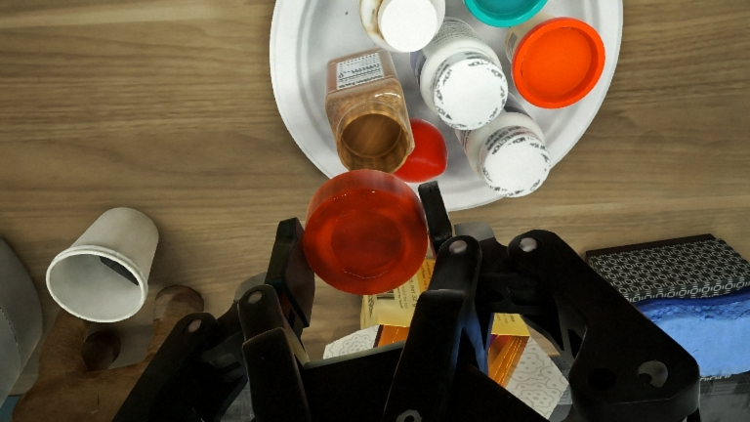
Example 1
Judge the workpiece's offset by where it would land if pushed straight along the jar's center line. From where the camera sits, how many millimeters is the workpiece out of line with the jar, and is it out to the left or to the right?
6.9 mm, to the left
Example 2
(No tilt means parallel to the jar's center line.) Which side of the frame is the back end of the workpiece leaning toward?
Left
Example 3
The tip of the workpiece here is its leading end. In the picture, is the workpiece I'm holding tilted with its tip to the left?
No
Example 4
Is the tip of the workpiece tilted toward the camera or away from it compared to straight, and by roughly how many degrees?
Away from the camera, 3°
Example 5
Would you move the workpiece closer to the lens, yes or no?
No
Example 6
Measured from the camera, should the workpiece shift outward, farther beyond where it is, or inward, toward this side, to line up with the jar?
Outward
